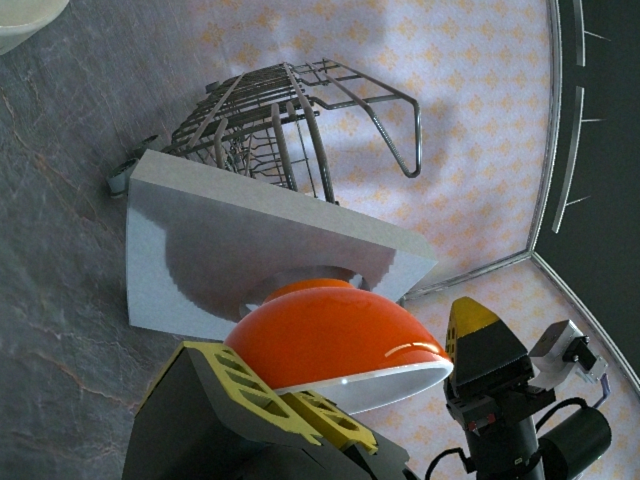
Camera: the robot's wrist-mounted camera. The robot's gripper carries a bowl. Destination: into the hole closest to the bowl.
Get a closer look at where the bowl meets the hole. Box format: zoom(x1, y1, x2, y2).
zoom(120, 110, 490, 480)
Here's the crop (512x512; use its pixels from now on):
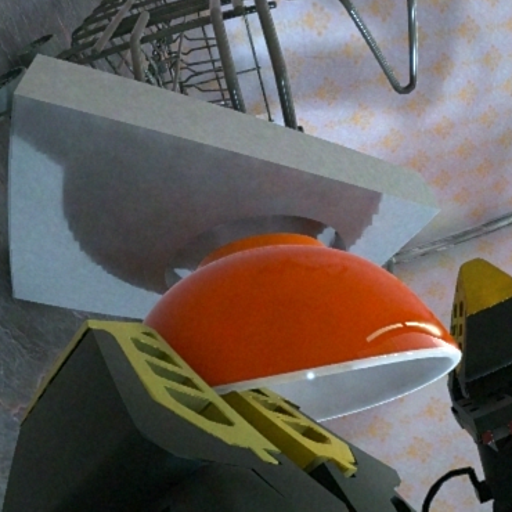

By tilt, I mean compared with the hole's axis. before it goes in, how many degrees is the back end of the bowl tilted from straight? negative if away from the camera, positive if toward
-3°

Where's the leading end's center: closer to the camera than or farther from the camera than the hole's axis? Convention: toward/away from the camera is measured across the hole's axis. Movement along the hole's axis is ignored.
Closer

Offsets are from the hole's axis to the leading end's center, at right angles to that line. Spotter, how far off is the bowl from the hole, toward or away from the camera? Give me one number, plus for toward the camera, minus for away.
+24.2 mm

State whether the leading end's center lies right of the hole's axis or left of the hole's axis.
Right

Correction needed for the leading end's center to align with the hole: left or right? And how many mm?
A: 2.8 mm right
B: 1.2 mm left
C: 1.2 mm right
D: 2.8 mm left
D
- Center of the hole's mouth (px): (257, 273)
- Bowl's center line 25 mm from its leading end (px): (274, 328)
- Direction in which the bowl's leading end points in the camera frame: [-0.17, -0.74, 0.65]
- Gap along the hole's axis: 12.9 mm
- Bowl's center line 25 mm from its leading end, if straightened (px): (275, 326)
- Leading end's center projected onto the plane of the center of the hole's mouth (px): (258, 243)
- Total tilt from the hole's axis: 3 degrees
